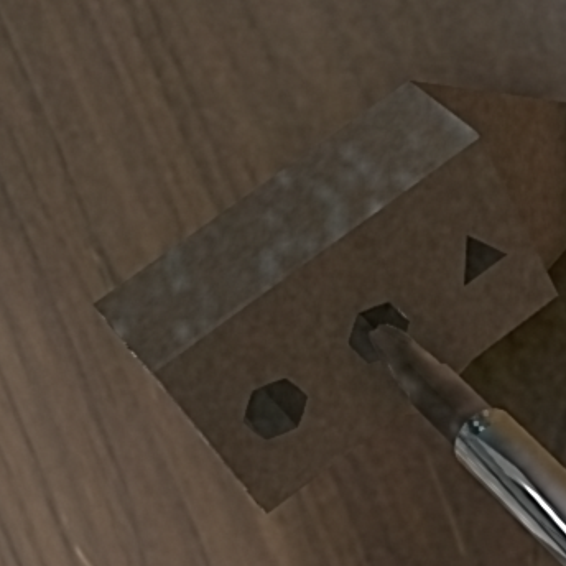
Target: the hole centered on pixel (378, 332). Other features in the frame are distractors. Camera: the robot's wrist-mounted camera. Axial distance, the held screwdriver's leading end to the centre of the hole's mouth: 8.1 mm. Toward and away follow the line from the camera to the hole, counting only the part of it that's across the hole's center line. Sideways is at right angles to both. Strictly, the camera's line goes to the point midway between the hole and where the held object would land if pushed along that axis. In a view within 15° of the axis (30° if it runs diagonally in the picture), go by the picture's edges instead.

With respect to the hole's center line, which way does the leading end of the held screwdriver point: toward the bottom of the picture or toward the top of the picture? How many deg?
0°

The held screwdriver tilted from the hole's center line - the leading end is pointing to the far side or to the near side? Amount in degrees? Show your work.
Leading end at (377, 333)
30 mm back along its center line: (508, 461)
If it were straight, that would be at (495, 446)
The difference has a component of 20.6 px to the far side
At about 6.07 px/mm, that's 20.6 / 6.07 = 3.4 mm
Its rear end leans asin(3.4 / 30) = 7° that way, so its leading end points to the near side
Answer: 7° to the near side

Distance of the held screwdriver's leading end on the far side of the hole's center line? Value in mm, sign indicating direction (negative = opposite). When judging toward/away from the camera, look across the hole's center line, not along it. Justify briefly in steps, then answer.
Leading end at (377, 333), hole at (378, 332)
Gap along the axis ≈ 8.1 mm
Pushed straight in, it lands at (348, 305)
Its miss has a component of 41.5 px to the near side
Scale that way ≈ 6.18 px/mm
Offset = 41.5 / 6.18 = 6.7 mm
Answer: -6.7

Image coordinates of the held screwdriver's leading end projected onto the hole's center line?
(407, 360)
